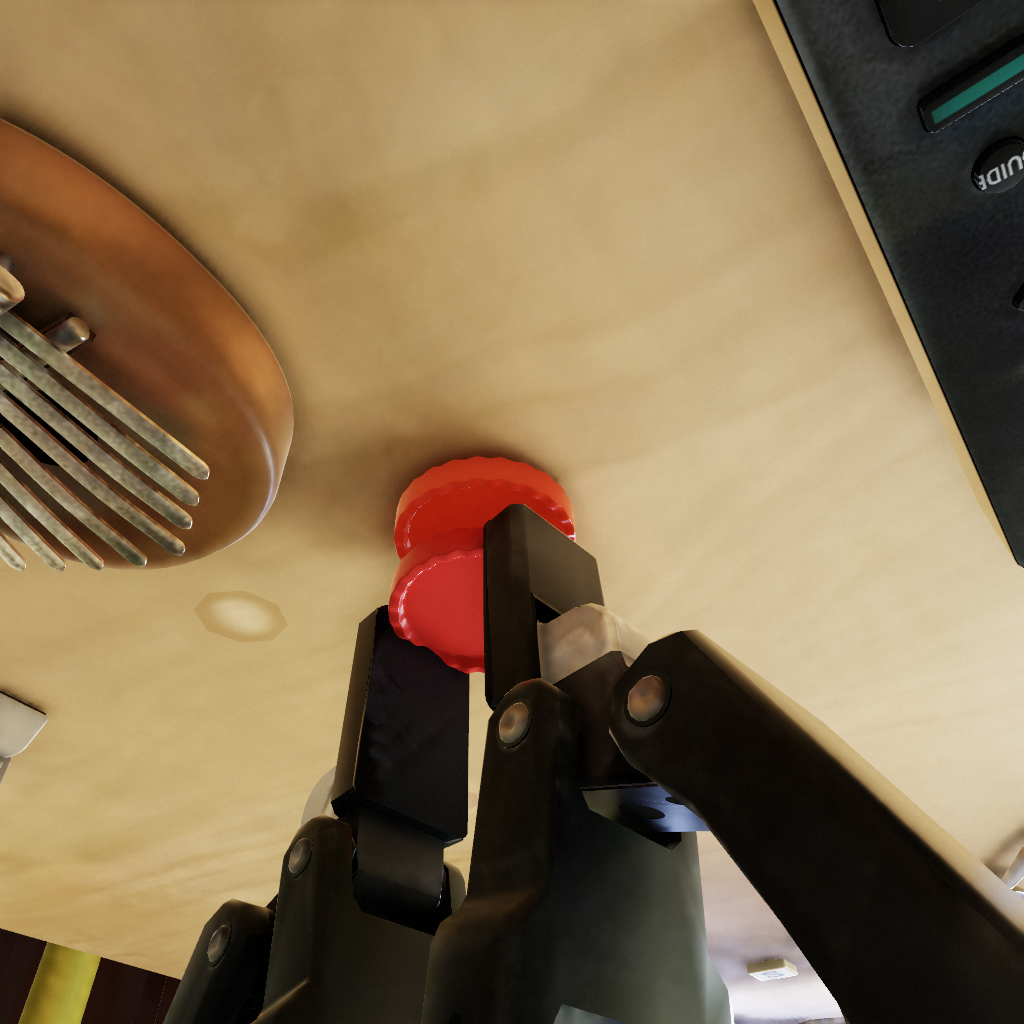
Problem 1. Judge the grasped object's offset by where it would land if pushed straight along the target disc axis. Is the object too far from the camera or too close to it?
Too far from the camera, by 8 mm.
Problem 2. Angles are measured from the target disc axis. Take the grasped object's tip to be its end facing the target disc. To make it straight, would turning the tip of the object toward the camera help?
Yes
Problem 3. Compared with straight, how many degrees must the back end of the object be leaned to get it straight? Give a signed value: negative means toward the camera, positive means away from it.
+6°
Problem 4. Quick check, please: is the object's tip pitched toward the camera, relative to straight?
No
